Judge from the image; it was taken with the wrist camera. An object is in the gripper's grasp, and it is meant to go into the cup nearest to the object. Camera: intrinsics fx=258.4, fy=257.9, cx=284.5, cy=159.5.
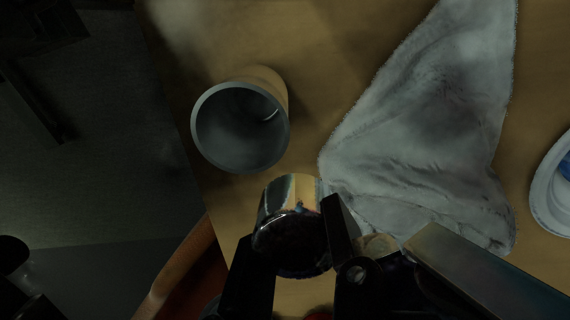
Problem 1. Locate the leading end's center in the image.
(297, 205)
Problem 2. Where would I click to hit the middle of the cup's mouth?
(240, 131)
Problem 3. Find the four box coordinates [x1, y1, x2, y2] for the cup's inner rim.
[195, 87, 284, 169]
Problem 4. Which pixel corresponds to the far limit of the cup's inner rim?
(236, 169)
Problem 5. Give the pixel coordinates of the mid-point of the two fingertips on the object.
(298, 230)
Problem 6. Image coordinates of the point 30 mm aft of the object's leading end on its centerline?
(296, 249)
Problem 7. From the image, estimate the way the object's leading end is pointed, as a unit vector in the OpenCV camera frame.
[0.05, -0.43, 0.90]
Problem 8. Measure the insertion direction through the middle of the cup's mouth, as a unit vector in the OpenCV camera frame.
[0.02, -0.48, 0.88]
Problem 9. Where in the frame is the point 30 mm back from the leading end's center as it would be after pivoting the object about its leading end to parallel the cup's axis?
(298, 251)
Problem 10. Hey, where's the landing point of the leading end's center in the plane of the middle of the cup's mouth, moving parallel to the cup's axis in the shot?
(296, 169)
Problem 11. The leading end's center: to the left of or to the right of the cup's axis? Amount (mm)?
Right, 37 mm
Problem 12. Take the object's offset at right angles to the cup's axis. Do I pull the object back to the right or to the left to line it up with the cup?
left
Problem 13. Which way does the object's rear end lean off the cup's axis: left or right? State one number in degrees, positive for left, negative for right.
2
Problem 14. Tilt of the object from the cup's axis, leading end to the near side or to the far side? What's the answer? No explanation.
Far side
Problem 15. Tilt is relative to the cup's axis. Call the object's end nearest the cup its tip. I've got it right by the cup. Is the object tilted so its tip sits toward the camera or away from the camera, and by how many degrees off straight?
Tip away from the camera, 2°
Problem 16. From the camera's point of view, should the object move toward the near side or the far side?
Toward the near side.
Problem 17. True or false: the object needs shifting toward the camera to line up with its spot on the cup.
True
